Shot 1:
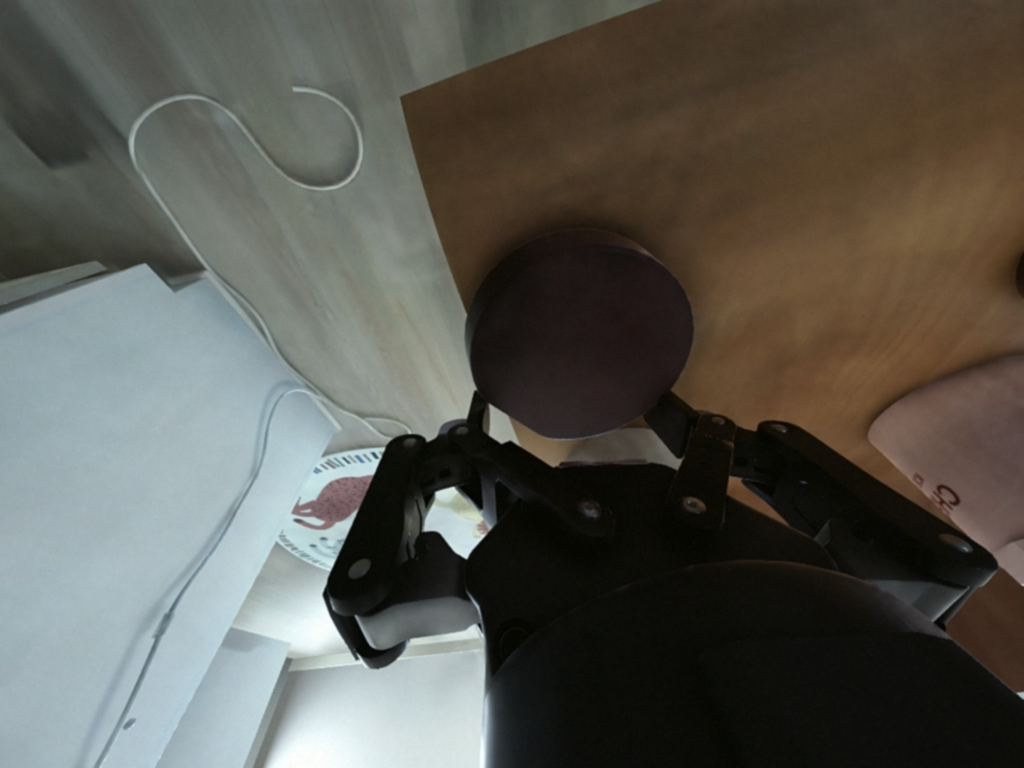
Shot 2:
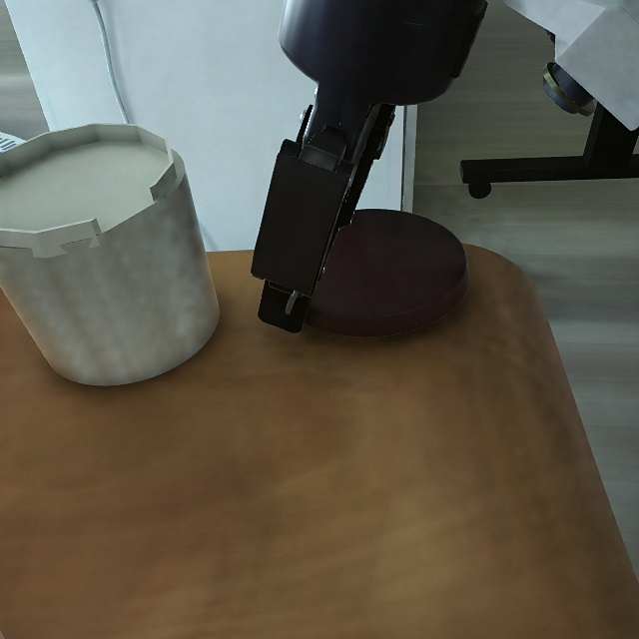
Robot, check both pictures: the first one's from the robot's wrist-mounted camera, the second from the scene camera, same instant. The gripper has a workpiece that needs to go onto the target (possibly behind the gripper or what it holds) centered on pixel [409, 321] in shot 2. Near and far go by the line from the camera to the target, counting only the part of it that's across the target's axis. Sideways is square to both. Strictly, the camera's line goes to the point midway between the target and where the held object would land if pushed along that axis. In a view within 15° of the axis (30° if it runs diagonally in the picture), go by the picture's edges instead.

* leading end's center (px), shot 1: [567, 345]
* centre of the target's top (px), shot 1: [629, 289]
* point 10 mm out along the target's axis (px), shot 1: [638, 298]
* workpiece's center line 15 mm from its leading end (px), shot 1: [573, 365]
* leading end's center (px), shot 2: [370, 278]
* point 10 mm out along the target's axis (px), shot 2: [410, 305]
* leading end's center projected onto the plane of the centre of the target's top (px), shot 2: [371, 283]
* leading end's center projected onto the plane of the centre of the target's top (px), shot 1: [565, 341]
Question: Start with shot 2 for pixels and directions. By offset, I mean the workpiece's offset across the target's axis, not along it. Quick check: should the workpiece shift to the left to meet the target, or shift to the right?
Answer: It should shift to the right.
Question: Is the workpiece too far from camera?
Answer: Yes
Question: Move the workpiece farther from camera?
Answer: No
